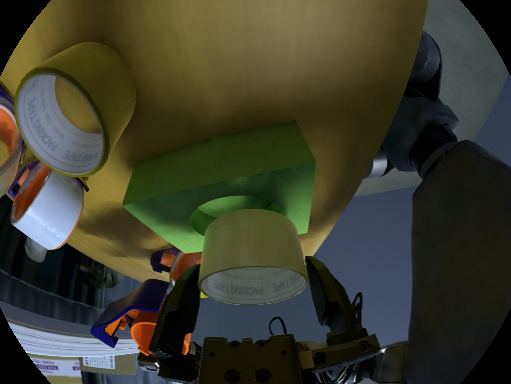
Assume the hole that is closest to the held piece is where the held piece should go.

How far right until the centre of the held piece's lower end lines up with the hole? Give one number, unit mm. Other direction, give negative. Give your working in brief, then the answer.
Leading end at (251, 241), hole at (236, 223)
Gap along the axis ≈ 17.5 mm
Pushed straight in, it lands at (249, 223)
Its miss has a component of 12.6 px right
Scale that way ≈ 1.12 px/mm
Offset = 12.6 / 1.12 = 11.2 mm
So: -11.2

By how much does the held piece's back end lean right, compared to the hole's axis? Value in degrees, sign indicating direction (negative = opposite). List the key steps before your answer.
Leading end at (251, 241)
30 mm back along its center line: (252, 272)
If it were straight, that would be at (255, 275)
The difference has a component of 2.9 px left
At about 1.28 px/mm, that's 2.9 / 1.28 = 2.3 mm
Its back end leans asin(2.3 / 30) = 4° that way, so its leading end points right
So: -4

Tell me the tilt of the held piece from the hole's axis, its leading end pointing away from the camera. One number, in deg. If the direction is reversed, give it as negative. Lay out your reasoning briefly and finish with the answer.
If it were straight, the held piece would be seen about 68° from end-on
It's seen about 55° from end-on
Its back end leans 68 - 55 = 13° closer to the camera, so its leading end points farther from the camera
So: 13

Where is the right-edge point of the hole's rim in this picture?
(282, 218)

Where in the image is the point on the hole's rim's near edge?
(232, 196)

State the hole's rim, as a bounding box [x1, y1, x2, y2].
[189, 196, 282, 240]

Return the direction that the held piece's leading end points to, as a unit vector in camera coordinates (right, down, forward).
[-0.05, -0.64, 0.76]
